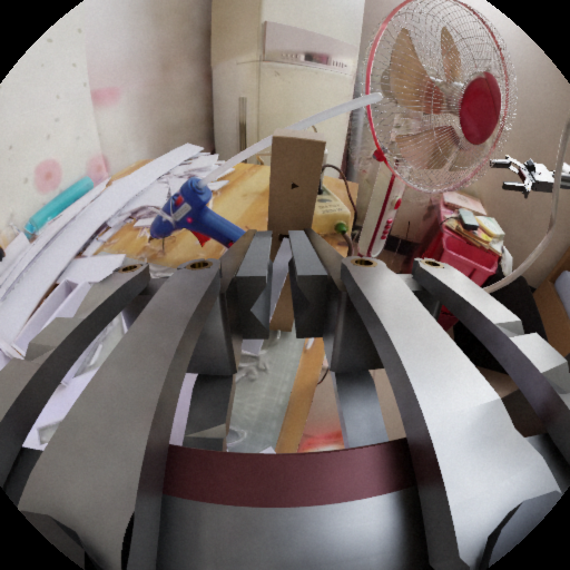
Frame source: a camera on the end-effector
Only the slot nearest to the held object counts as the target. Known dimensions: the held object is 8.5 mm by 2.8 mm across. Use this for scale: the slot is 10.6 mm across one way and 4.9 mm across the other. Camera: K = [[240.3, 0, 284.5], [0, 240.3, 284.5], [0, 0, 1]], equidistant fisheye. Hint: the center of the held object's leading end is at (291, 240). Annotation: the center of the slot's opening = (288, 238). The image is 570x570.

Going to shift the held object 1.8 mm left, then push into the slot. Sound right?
No. Swing the held object's rear end 12° right and 10° closer to the camera, pivoting on its leading end. Then make that move, and push it straight in.
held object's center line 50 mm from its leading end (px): (260, 319)
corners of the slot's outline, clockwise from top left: (279, 234), (297, 236), (297, 242), (278, 240)
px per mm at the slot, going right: 1.8
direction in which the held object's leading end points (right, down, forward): [0.29, -0.80, 0.52]
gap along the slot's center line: 1.5 mm
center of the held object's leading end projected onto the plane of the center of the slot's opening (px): (291, 239)
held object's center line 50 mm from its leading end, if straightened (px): (284, 315)
